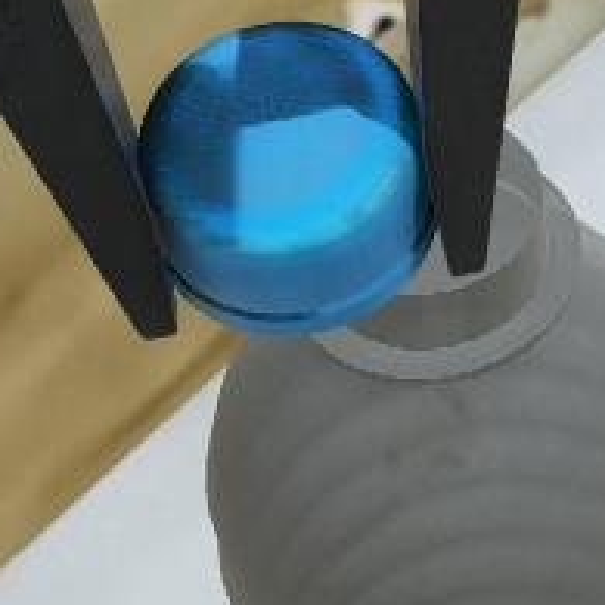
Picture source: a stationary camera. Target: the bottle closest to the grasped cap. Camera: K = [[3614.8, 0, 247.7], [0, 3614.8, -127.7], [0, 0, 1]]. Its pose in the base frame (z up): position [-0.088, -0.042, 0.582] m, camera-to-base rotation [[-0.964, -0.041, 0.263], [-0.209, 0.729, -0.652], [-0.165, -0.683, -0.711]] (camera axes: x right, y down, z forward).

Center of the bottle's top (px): (426, 200)
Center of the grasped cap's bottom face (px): (296, 214)
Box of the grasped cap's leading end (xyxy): [155, 99, 439, 336]
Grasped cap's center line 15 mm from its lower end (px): (275, 135)
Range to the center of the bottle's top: 40.7 cm
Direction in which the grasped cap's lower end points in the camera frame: [0.17, 0.64, 0.75]
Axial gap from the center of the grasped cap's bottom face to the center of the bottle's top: 4 mm
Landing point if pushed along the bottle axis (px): (302, 237)

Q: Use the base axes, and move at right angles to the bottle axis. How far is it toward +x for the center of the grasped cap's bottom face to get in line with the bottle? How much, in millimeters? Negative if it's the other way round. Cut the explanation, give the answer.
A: -13

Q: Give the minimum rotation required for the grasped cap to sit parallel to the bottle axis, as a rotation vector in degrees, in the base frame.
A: [4, 1, 0]

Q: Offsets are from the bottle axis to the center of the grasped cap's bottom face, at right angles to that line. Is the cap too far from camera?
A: No

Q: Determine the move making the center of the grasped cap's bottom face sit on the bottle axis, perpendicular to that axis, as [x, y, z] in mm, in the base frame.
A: [-13.1, -6.3, 0.0]
